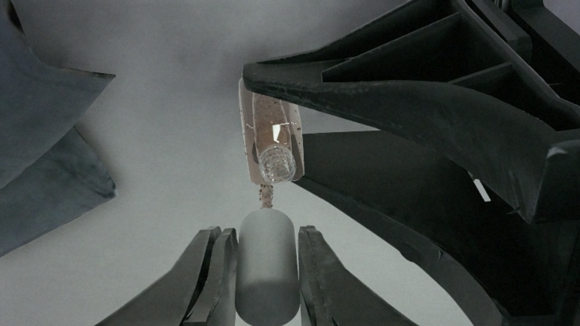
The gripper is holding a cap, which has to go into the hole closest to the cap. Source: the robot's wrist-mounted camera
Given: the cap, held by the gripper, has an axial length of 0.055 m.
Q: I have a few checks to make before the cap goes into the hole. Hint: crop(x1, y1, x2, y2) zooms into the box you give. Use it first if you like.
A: crop(210, 130, 340, 260)
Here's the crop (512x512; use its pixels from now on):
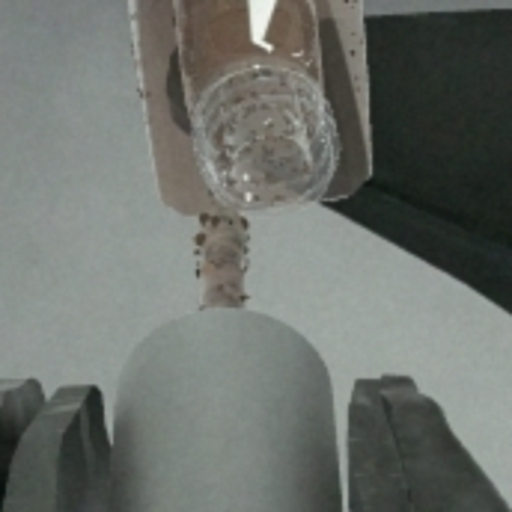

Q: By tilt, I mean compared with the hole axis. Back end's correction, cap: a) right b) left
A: a

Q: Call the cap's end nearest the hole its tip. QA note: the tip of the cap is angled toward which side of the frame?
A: Right

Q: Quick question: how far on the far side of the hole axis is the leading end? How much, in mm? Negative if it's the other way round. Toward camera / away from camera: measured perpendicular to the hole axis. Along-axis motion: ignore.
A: -3.1

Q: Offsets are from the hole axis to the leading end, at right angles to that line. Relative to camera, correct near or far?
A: Far

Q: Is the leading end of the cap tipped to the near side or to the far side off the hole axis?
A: Far side

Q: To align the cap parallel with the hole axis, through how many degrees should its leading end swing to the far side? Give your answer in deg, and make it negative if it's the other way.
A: -8
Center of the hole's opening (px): (271,169)
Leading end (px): (221,224)
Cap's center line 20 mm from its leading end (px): (222,363)
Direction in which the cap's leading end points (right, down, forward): [-0.04, -0.45, 0.89]
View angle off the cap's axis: 29°
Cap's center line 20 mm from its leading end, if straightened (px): (242,391)
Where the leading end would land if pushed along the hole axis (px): (211,147)
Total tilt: 8°
